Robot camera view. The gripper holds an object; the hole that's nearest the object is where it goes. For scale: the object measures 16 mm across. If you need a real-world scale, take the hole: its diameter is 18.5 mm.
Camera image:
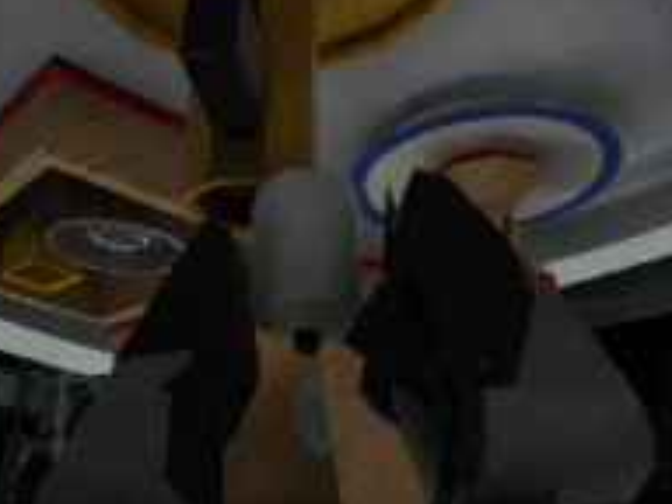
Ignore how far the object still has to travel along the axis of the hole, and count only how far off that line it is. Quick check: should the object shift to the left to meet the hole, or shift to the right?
It should shift to the left.

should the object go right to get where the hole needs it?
no

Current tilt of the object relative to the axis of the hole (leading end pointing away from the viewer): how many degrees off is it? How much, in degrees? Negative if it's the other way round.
5

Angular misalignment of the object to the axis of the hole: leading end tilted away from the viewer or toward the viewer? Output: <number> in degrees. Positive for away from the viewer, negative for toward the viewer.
5

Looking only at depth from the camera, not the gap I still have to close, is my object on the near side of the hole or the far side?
It's on the near side.

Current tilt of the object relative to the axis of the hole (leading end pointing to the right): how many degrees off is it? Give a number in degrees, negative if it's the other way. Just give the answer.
1
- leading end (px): (308, 191)
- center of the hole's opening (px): (249, 209)
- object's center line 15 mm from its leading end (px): (307, 276)
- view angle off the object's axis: 59°
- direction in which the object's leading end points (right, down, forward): [-0.02, -0.76, 0.65]
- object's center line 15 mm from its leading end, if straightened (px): (308, 279)
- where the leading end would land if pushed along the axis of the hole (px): (308, 182)
